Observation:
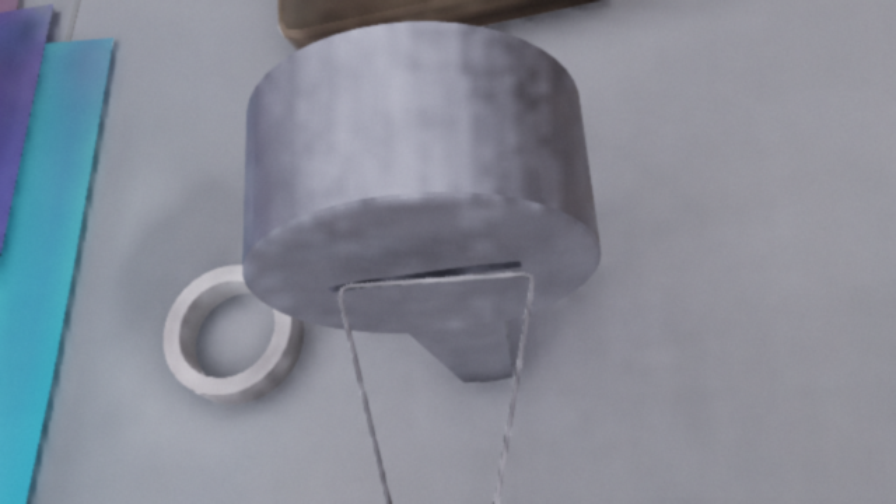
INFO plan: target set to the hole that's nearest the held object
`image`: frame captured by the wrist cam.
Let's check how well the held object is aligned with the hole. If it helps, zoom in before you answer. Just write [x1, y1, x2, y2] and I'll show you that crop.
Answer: [200, 84, 620, 504]
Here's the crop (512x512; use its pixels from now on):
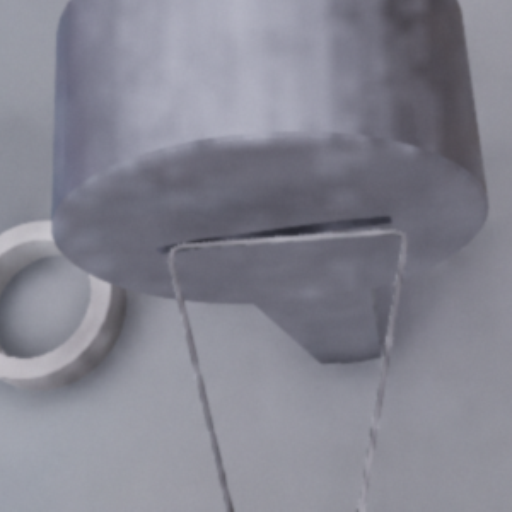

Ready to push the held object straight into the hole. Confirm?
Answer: No. Roll the held object 8° anticlockwise, as seen from its back end. Shift the held object 3 mm to the left and 13 mm away from the viewer. Then push it straight in.

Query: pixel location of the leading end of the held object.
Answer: (287, 235)

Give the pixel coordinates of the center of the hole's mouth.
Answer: (272, 234)

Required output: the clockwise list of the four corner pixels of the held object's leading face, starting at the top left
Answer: (171, 242), (403, 226), (403, 229), (172, 244)

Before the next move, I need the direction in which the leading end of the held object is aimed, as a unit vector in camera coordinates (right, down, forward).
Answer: [-0.05, -0.91, 0.41]

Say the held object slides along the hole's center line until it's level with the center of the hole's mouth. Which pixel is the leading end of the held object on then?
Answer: (285, 206)

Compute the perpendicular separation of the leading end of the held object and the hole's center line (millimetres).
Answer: 13 mm
